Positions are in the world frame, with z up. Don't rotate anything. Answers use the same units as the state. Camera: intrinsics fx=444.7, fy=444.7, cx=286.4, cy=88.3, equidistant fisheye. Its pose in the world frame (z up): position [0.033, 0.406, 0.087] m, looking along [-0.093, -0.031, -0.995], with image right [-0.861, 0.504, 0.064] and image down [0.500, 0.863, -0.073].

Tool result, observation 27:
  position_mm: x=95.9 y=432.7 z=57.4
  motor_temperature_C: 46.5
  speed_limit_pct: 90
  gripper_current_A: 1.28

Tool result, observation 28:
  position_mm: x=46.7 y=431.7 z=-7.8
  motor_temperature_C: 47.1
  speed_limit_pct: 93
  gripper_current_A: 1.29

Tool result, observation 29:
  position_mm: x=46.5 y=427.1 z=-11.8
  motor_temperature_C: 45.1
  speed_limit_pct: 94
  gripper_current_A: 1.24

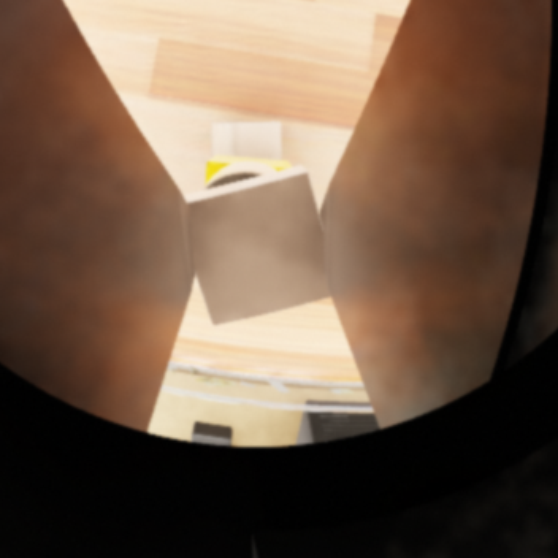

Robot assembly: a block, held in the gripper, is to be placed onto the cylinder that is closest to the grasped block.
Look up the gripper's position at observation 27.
x=95.9 y=432.7 z=57.4
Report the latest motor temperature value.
45.1 C
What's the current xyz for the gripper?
x=46.5 y=427.1 z=-11.8
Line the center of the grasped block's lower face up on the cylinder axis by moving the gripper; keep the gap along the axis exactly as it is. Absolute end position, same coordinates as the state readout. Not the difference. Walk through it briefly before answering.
Now at x=46.5 y=427.1 z=-11.8
Move by x=2.6 y=-2.0 z=0.0
x: 46.5 + 2.6 = 49.1
y: 427.1 - 2.0 = 425.1
z: -11.8 + 0.0 = -11.8
Final answer: x=49.1 y=425.1 z=-11.8
